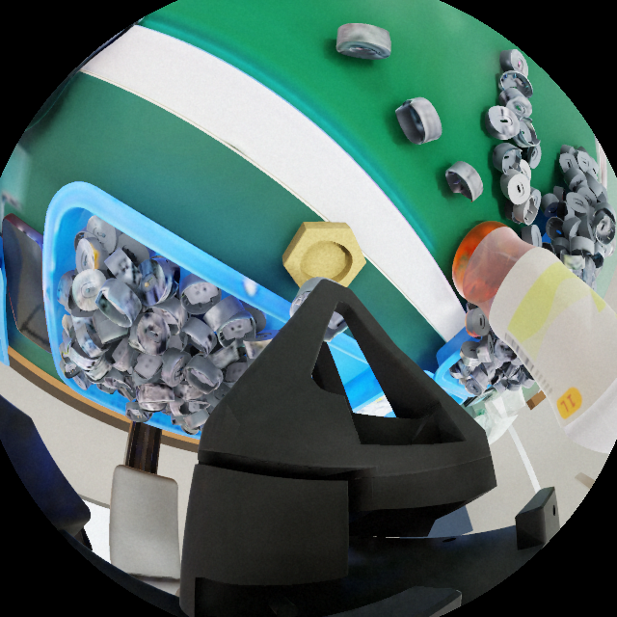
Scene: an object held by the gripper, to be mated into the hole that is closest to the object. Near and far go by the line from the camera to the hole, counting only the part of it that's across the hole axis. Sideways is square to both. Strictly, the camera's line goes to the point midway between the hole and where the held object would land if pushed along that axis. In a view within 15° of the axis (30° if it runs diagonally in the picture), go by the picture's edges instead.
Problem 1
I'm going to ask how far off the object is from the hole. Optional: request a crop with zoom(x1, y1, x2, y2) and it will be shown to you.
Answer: zoom(220, 200, 360, 340)
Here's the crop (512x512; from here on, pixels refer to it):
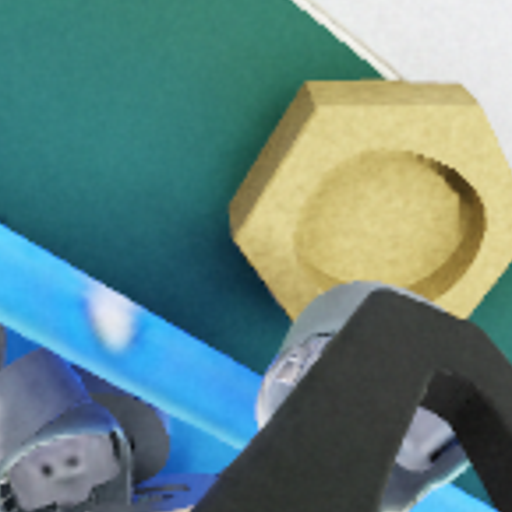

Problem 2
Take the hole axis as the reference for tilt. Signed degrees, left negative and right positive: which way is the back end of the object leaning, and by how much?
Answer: -18.8°

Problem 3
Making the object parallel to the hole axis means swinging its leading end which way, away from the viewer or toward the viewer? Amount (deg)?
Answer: 14.3° toward

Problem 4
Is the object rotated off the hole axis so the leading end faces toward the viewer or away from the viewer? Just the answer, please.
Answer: Away

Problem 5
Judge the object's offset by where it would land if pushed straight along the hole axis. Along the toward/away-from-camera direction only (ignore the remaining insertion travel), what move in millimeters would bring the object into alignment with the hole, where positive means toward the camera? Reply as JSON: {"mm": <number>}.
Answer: {"mm": -4.1}

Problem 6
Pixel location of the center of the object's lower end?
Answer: (387, 375)

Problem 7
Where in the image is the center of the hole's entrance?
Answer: (392, 234)

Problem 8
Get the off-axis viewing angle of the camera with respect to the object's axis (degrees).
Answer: 33.5

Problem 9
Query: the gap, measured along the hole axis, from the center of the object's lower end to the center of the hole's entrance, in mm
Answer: 38.3

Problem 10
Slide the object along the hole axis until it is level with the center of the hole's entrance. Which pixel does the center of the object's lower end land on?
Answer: (337, 233)
